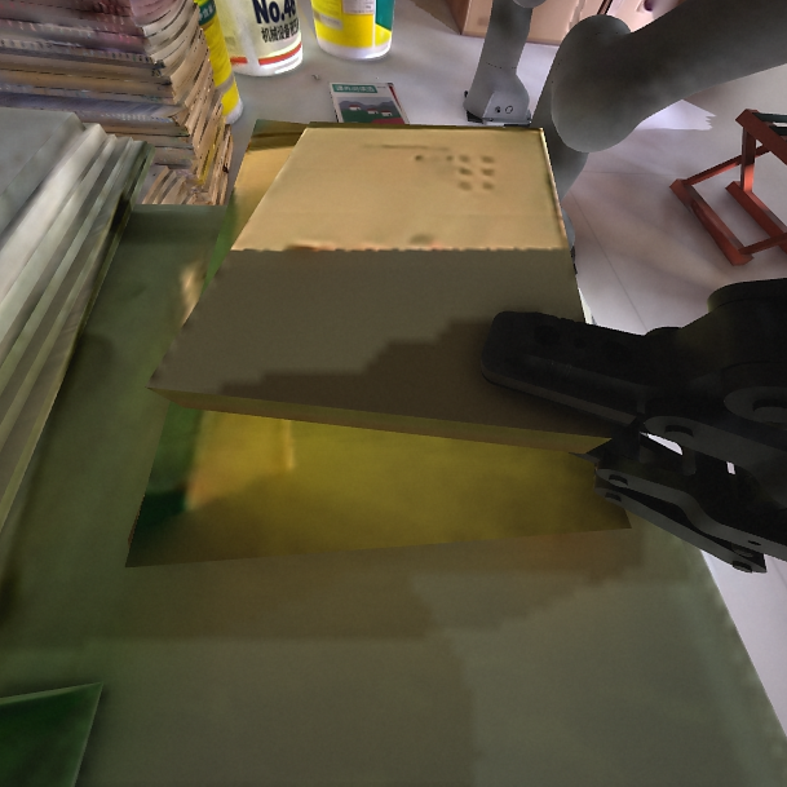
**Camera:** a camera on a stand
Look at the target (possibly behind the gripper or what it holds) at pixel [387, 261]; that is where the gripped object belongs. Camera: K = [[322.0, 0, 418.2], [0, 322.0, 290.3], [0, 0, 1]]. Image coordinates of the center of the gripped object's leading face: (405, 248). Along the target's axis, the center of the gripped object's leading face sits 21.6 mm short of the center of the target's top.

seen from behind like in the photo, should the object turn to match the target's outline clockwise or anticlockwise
anticlockwise
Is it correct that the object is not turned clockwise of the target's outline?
No
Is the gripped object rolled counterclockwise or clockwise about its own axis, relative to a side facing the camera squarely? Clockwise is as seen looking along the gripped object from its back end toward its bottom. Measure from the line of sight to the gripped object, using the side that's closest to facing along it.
Clockwise
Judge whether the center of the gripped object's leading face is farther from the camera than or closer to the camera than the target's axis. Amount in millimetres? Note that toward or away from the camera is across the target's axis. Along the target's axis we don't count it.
8 mm closer
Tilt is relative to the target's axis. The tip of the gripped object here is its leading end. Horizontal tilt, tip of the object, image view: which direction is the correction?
Left
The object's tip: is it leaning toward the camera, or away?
toward
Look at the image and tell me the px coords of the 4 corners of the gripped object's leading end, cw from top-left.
(318, 151), (533, 159), (589, 454), (176, 408)
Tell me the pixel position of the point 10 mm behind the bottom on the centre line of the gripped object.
(404, 232)
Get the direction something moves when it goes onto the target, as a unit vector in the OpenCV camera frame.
[-0.14, 0.54, 0.83]
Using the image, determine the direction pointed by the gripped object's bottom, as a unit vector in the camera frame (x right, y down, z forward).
[0.03, 0.61, 0.79]
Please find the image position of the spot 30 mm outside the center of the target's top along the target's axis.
(391, 221)
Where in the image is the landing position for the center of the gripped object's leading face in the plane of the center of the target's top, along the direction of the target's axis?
(401, 275)
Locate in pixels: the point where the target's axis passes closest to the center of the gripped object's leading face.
(390, 233)
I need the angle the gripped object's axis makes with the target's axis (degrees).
10
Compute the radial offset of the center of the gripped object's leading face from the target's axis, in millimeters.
11
